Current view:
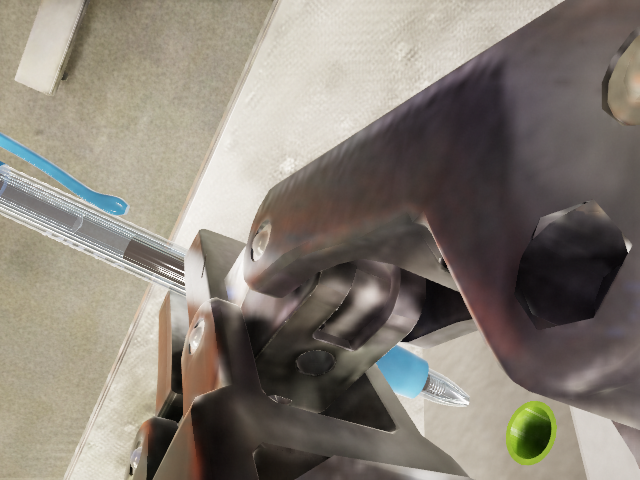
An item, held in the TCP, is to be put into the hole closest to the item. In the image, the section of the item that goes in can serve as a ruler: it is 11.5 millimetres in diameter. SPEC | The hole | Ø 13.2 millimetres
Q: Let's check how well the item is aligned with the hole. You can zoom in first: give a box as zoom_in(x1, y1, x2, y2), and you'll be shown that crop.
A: zoom_in(320, 170, 630, 480)
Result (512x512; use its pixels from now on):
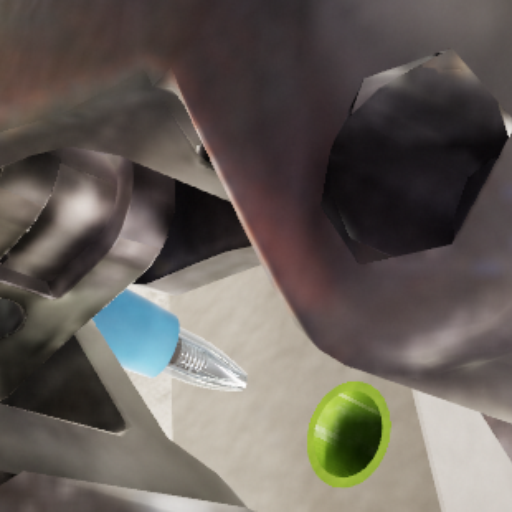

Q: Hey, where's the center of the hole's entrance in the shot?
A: (346, 433)

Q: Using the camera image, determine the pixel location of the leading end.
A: (242, 382)

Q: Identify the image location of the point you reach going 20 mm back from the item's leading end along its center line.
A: (120, 326)

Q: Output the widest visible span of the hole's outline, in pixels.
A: 89 px

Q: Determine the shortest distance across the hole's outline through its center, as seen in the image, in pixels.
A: 66 px

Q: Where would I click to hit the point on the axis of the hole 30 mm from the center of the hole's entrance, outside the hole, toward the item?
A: (192, 358)

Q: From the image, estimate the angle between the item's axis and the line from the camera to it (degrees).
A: 61.4°

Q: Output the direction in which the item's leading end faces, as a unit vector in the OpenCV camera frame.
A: [0.89, 0.43, 0.15]

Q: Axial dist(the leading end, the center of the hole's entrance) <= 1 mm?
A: No

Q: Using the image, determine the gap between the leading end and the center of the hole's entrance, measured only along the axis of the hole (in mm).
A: 22.2 mm

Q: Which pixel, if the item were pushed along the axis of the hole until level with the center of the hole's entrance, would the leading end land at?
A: (354, 437)

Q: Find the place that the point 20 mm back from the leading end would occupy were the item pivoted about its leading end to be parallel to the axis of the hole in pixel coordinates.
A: (130, 327)

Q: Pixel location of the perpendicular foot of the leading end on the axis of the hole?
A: (235, 378)

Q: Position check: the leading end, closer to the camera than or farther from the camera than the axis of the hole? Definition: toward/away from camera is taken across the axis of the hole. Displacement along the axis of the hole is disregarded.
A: Closer

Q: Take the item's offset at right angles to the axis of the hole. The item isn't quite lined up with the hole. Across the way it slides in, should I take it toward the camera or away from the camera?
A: away

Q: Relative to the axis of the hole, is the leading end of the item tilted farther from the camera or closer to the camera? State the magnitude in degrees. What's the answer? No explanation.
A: Closer, 8.6°

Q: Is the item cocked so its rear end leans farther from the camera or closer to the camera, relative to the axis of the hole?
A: Farther
